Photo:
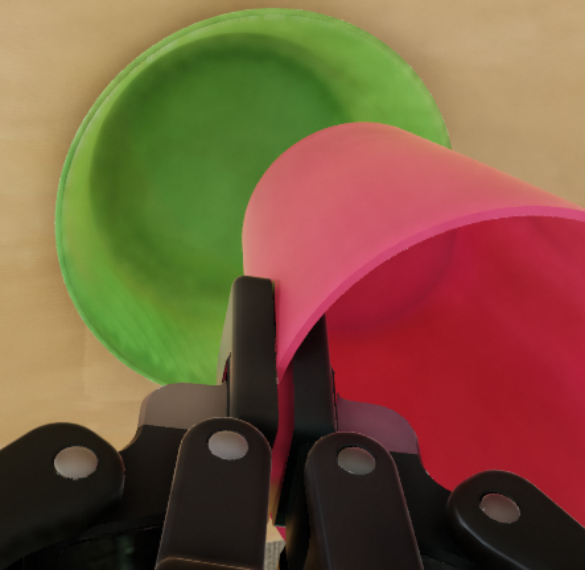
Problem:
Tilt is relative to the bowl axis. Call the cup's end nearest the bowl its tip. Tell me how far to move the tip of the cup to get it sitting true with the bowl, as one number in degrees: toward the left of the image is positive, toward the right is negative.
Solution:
4°

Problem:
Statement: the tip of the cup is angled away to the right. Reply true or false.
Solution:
true

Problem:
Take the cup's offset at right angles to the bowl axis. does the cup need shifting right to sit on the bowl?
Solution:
no

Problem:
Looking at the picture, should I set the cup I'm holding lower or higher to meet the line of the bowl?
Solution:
lower

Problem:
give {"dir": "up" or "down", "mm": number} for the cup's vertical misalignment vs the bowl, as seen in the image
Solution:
{"dir": "up", "mm": 9.9}
